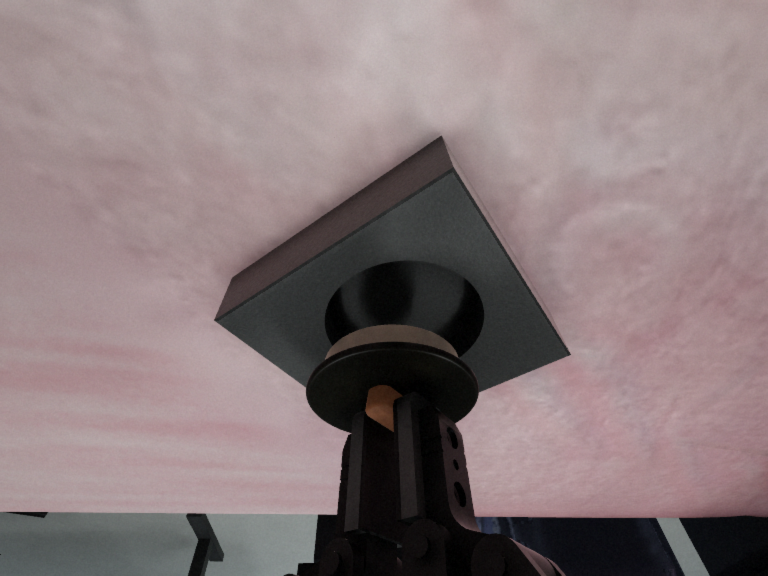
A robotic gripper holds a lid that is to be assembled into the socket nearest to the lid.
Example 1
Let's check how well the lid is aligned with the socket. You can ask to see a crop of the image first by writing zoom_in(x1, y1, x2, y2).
zoom_in(200, 170, 530, 500)
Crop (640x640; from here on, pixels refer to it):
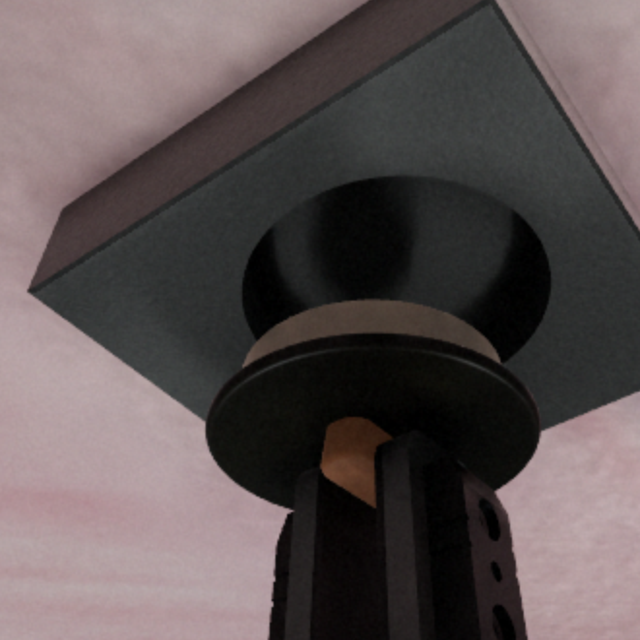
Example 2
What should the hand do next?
Tilt the lid's tail end 5.0 deg toward the camera, pivoting on its leading end. Move the lid 5.8 mm right and 6.5 mm toward the camera. Then slide it straight in.
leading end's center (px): (371, 381)
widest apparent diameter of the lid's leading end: 260 px
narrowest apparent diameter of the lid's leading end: 152 px
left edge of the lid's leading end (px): (243, 386)
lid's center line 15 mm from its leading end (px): (373, 453)
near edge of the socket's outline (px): (390, 176)
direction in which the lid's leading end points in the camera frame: [0.00, -0.70, 0.71]
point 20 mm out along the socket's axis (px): (403, 379)
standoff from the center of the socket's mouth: 14.6 mm
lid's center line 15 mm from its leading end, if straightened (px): (375, 449)
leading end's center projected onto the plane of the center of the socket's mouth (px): (369, 325)
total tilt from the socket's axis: 5.3 deg
